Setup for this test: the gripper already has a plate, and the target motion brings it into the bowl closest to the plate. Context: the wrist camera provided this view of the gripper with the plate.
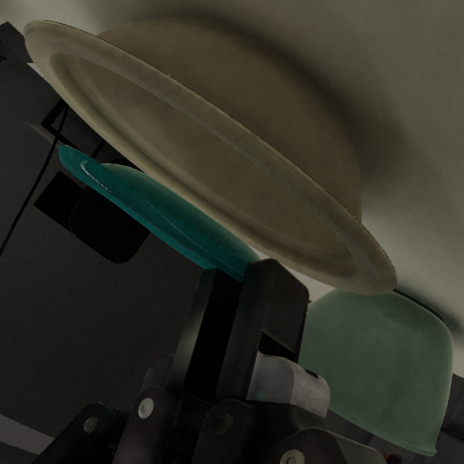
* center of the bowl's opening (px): x=189, y=178
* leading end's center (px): x=193, y=214
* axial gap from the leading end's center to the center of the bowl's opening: 10.3 mm
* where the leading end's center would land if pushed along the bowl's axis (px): x=210, y=191
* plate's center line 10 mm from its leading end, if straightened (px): x=177, y=237
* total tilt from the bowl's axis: 0 deg
